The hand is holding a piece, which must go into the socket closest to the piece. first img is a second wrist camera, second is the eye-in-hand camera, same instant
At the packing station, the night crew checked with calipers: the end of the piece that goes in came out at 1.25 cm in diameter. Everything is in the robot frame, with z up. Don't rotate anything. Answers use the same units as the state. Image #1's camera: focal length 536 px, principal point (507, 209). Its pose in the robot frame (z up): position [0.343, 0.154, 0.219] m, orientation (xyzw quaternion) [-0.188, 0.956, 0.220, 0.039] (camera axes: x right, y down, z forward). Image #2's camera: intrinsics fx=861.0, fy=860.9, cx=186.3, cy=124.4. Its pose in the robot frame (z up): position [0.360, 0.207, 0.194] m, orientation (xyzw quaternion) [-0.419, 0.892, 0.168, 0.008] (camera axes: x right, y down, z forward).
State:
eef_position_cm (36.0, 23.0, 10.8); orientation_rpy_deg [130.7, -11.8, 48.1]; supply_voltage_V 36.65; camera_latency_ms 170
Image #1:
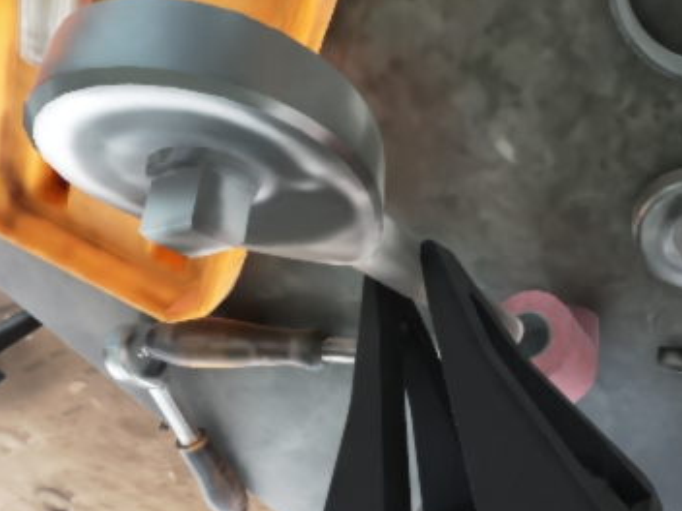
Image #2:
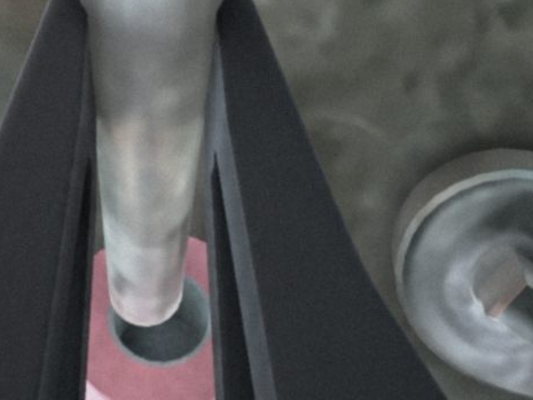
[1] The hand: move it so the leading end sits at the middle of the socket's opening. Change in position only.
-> (-0.8, 0.6, -1.1)
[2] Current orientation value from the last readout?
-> [130.7, -11.8, 48.1]
